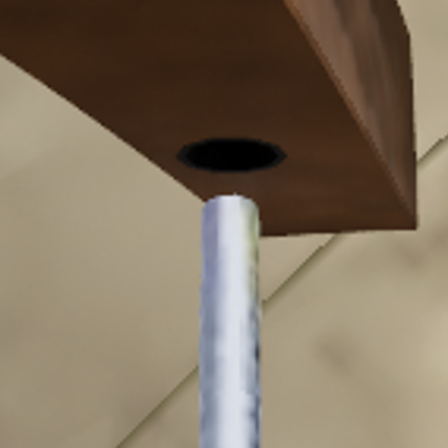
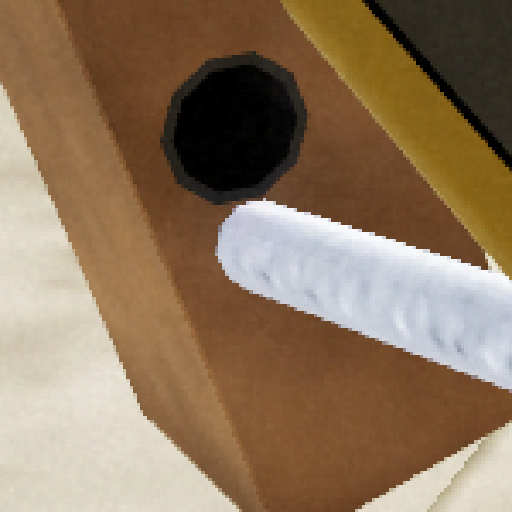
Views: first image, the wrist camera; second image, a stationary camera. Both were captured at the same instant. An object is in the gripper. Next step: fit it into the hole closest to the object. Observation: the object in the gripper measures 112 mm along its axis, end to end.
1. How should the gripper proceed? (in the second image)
Swing the object's back end 10.9 deg down in the image, pivoting on its leading end. Move the object 0.0076 m up in the image. Then slide it straight in.
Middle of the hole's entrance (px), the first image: x=231, y=156
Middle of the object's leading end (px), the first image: x=229, y=205
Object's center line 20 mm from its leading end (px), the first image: x=230, y=376
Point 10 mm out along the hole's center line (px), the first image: x=231, y=247
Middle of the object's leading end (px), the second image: x=254, y=244
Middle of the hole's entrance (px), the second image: x=235, y=128
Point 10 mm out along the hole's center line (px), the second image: x=292, y=170
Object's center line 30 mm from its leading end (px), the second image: x=437, y=308
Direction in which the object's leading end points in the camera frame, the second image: [-0.38, -0.06, 0.92]
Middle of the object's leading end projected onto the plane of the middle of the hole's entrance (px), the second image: x=237, y=230
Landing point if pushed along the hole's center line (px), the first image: x=229, y=179
